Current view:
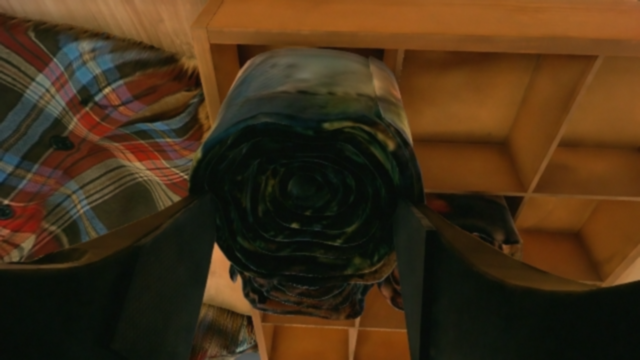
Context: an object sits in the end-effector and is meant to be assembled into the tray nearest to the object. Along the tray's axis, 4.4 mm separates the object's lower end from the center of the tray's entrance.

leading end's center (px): (316, 128)
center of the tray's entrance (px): (304, 124)
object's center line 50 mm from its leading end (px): (309, 196)
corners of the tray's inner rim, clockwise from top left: (208, 41), (399, 47), (377, 187), (234, 181)
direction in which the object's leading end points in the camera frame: [0.04, -0.62, 0.78]
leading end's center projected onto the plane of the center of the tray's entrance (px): (316, 123)
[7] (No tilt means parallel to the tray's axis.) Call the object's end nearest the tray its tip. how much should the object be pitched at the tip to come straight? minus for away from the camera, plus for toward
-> +5°
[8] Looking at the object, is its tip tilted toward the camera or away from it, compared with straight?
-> away
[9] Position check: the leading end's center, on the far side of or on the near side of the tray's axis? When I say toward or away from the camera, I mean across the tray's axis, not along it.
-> near side
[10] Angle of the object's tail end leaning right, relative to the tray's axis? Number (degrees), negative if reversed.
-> 0
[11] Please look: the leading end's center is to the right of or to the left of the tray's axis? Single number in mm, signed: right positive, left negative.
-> 5.7
